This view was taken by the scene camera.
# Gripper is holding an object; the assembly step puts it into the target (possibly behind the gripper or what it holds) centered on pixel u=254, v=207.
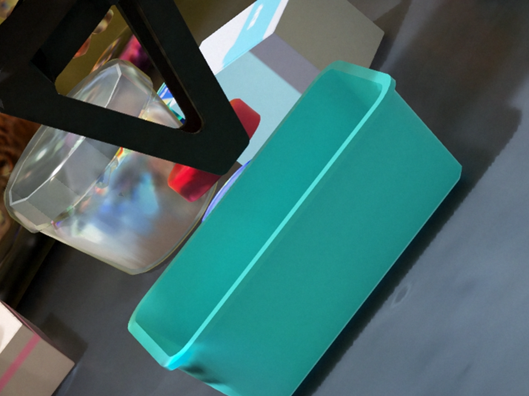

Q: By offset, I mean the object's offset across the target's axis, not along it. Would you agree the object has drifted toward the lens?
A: No
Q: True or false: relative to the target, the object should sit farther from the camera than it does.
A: False
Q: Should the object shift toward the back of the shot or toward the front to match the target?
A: Toward the front
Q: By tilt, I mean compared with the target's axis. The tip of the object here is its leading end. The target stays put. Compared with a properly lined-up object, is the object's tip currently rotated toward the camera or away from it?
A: The tip is rotated 7° toward the camera.
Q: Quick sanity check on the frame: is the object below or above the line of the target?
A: Above
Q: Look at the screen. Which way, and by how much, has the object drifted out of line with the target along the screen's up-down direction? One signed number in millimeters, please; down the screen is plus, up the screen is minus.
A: -6.0 mm
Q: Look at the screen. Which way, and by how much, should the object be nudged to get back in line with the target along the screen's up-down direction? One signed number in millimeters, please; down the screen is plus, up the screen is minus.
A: +6.0 mm
